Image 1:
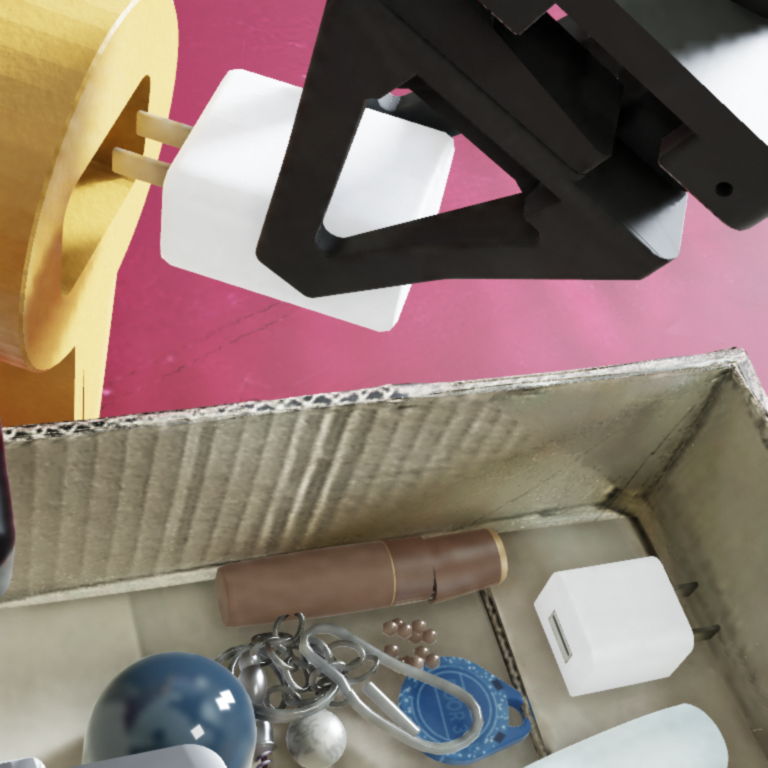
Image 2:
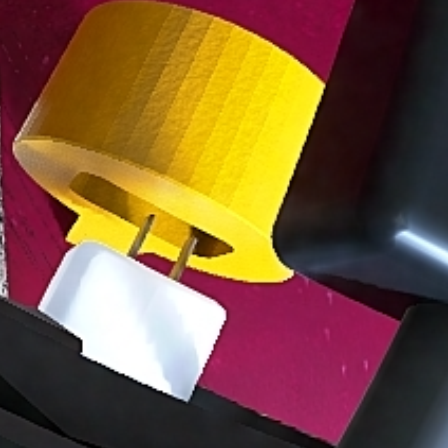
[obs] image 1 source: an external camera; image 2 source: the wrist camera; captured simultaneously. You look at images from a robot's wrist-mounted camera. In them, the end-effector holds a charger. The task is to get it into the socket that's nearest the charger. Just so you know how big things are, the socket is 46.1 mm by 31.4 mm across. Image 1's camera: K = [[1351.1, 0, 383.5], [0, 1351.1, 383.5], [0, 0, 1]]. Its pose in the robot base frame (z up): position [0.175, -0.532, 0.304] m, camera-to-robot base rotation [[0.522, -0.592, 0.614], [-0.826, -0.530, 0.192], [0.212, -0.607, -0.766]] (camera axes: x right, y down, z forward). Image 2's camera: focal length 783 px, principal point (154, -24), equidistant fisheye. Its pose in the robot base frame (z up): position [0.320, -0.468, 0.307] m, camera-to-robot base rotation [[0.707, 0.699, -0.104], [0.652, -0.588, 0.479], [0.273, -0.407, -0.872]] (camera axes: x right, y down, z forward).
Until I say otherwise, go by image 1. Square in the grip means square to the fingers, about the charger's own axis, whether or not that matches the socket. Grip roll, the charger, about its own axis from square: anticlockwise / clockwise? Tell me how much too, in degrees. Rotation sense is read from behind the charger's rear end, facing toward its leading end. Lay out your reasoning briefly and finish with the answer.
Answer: Across its leading end, its midline runs from (125, 151) to (125, 128)
Square in the fingers, that would run from (124, 151) to (125, 128)
So it's rolled about 2° anticlockwise
Answer: 2° anticlockwise
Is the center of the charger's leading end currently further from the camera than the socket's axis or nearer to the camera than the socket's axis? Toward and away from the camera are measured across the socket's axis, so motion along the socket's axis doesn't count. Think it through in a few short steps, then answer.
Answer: Image 1: leading end at (125, 140), socket at (106, 184)
Image 2: leading end at (171, 227), socket at (148, 218)
Let g be the gap along the axis, d the offset away from image 1's camera, and s the offset downward in image 1
s ≈ -9.9 mm
In image 1 it looks 0.7 mm out along the axis: 0.97 g + 0.24 d = 0.7
In image 2 it looks 6.4 mm across the axis (right is positive): 0.56 d - 0.83 s = 6.4
Solving: g = 1.5 mm, d = -3.2 mm
Answer: Nearer
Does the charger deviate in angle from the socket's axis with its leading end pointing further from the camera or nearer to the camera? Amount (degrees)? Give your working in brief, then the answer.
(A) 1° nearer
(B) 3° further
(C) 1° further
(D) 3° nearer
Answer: If it were straight, the charger would be seen about 77° from end-on
It's seen about 74° from end-on
Its rear end leans 77 - 74 = 3° nearer to the camera, so its leading end points further from the camera
Answer: B
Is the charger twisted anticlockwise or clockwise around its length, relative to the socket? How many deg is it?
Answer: 1° clockwise
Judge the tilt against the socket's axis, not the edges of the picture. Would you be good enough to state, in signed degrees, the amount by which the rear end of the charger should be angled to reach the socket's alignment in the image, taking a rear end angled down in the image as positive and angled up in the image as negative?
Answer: +2°
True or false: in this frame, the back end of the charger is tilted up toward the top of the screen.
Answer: True
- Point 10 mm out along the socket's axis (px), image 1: (152, 200)
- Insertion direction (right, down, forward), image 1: [-0.94, -0.33, 0.00]
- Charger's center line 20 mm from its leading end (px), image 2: (139, 295)
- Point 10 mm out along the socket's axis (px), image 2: (132, 251)
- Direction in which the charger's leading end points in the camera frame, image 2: [0.41, -0.74, 0.54]
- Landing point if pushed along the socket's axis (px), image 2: (173, 222)
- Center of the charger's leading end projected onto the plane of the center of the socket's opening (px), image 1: (118, 137)
